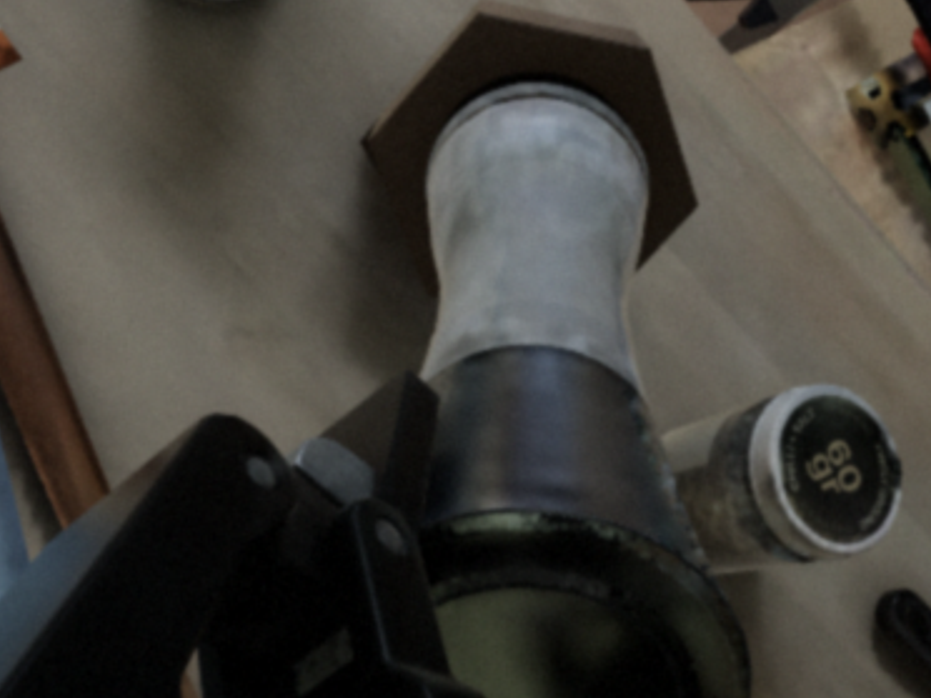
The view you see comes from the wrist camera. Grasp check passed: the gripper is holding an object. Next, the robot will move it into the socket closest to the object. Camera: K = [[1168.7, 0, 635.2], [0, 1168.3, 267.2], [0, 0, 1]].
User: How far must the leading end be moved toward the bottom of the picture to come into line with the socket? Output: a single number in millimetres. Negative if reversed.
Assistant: +3
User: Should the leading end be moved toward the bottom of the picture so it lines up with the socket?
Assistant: yes
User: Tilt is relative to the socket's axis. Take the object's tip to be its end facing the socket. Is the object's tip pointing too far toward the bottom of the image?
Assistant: No
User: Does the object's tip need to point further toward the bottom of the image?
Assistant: Yes
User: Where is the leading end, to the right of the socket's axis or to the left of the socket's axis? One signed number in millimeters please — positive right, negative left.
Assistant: 0
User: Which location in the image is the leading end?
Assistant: (538, 189)
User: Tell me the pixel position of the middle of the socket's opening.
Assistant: (536, 175)
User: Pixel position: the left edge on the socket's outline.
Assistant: (431, 178)
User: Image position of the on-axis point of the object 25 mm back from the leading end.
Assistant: (537, 225)
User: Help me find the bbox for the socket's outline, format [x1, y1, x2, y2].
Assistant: [432, 71, 639, 273]
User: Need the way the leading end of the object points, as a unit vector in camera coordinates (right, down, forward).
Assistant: [-0.06, -0.44, 0.90]
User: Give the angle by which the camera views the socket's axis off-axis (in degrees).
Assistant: 14
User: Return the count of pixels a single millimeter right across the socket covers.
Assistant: 3.3
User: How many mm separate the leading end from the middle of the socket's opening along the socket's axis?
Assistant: Hard to tell when looking along the axis: probably 0 to 33 mm. A look from the side would help.
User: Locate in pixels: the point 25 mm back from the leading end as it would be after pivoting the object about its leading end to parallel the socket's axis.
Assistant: (541, 213)
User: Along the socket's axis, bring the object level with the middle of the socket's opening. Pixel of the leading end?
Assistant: (535, 166)
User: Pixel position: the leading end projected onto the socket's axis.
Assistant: (539, 198)
